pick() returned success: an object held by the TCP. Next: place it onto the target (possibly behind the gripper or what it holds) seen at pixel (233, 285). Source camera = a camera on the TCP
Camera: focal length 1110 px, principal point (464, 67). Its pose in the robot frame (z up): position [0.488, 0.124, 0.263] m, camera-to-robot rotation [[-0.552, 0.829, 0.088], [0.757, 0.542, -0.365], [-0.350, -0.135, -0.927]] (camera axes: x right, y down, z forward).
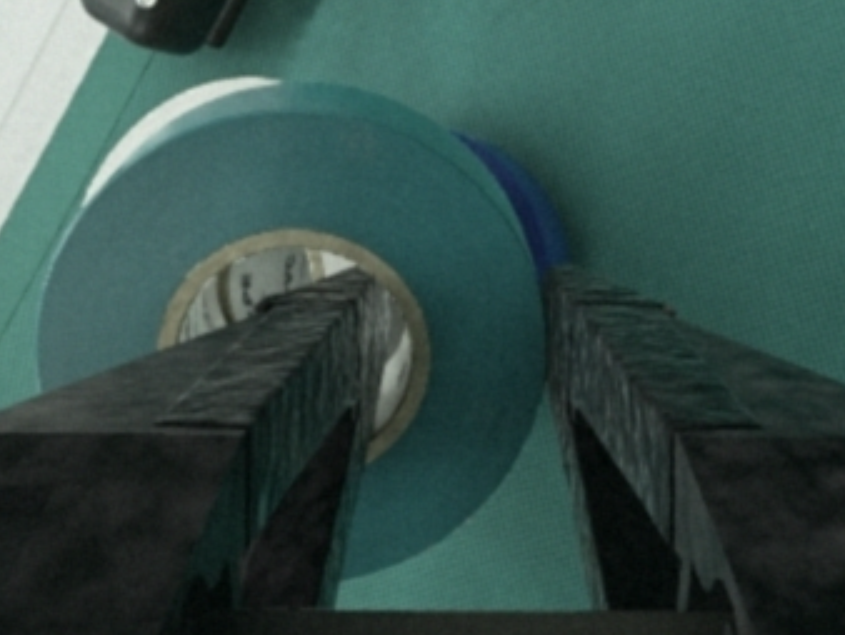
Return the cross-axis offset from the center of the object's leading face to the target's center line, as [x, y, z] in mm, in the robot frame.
[15.5, -23.5, 0.0]
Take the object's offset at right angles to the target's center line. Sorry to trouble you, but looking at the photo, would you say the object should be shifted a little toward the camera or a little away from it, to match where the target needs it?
away
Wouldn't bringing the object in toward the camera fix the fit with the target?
No
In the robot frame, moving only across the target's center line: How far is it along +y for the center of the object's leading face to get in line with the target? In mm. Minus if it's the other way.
-23
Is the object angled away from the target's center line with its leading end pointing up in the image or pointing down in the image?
Up
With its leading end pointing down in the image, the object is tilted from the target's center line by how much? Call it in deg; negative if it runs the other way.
-21
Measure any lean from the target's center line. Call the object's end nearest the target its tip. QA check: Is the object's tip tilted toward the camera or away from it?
The tip is tilted 22° away from the camera.
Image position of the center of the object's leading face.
(306, 305)
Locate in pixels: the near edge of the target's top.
(428, 264)
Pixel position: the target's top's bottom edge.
(247, 508)
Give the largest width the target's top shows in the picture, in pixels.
429 px
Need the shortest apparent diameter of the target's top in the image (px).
362 px
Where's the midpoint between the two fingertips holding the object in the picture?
(464, 289)
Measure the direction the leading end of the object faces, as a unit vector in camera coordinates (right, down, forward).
[-0.06, -0.18, 0.98]
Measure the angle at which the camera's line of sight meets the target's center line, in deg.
32°
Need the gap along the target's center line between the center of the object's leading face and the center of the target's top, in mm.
24 mm
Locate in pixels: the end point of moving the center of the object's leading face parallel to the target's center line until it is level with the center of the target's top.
(372, 296)
